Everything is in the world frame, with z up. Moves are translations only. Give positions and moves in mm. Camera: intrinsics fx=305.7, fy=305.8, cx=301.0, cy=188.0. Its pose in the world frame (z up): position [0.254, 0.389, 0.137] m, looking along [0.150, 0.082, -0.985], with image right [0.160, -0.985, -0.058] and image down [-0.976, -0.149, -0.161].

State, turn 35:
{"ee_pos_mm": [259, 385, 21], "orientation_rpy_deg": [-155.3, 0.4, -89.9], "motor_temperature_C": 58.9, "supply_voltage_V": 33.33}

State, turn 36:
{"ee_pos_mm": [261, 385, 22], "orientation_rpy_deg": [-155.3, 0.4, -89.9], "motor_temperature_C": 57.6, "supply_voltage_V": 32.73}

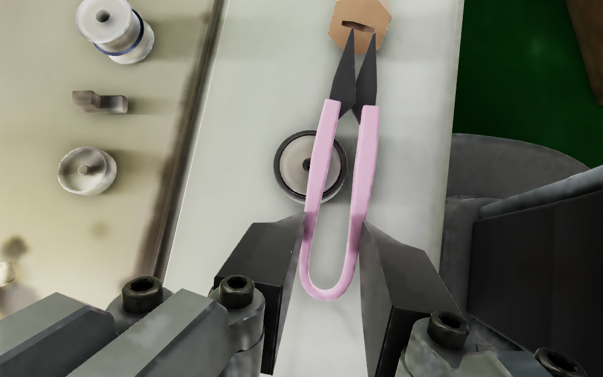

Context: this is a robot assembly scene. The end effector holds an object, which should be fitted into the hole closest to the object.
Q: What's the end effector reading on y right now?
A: 385
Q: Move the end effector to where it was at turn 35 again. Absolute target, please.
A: [259, 385, 21]
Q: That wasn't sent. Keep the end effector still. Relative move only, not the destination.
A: [0, 0, 0]
